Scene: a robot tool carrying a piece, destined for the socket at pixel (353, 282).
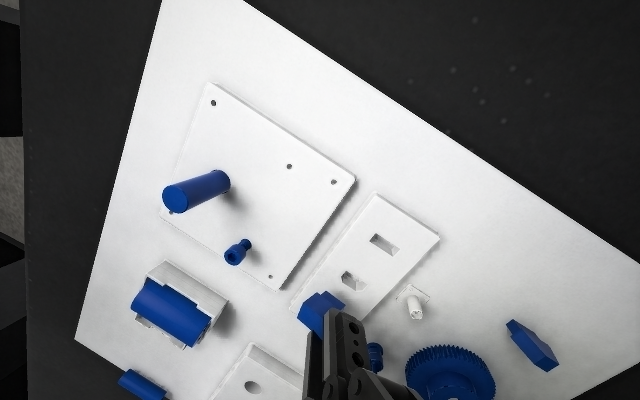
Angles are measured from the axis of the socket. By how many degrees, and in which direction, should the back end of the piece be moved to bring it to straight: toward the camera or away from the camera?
11.0°, away from the camera

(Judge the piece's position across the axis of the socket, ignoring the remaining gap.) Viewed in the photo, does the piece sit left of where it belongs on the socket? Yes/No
Yes

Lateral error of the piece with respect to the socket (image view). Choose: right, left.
Left

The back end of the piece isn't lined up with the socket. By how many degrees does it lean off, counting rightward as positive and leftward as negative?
-21.3°

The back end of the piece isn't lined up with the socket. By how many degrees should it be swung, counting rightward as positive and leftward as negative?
+21.3°

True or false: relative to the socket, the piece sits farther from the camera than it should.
True
